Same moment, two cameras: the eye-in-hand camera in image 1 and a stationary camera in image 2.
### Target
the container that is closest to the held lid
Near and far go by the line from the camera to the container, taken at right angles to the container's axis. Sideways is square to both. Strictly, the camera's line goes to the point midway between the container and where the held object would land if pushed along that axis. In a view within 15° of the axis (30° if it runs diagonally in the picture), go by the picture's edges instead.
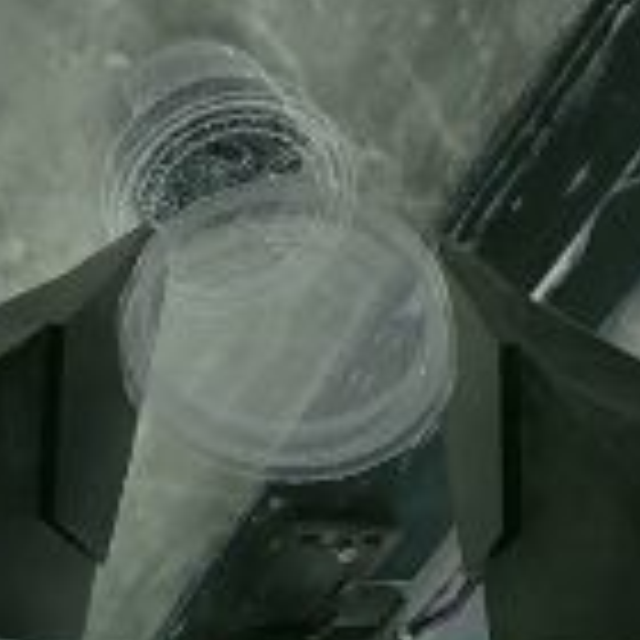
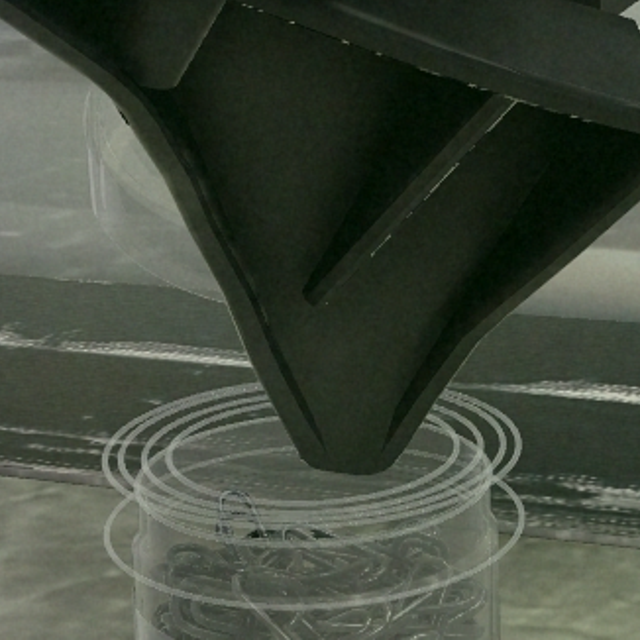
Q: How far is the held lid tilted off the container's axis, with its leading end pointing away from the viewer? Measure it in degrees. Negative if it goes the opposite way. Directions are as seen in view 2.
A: 23
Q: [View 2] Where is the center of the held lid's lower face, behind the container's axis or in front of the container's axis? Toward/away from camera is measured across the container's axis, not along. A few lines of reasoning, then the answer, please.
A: View 2: leading end at (307, 177), container at (313, 443)
View 1: leading end at (288, 320), container at (240, 212)
Let g be the gap along the axis, d the offset away from view 2's camera, and s the offset to the right in view 2
s ≈ 0.3 mm
In view 2 it looks 36.4 mm out along the axis: 0.94 g + 0.35 d = 36.4
In view 1 it looks -1.9 mm across the axis (right is positive): 0.85 d - 0.52 s = -1.9
Solving: g = 39.5 mm, d = -2.1 mm
Answer: In front
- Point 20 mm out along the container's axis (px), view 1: (266, 259)
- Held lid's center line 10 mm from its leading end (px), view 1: (284, 356)
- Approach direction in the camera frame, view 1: [-0.35, -0.47, 0.81]
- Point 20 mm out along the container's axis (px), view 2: (309, 309)
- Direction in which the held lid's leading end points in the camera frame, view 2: [-0.08, 0.78, 0.62]
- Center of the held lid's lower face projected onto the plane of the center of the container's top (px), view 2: (316, 448)
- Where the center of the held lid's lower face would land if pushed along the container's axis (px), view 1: (231, 213)
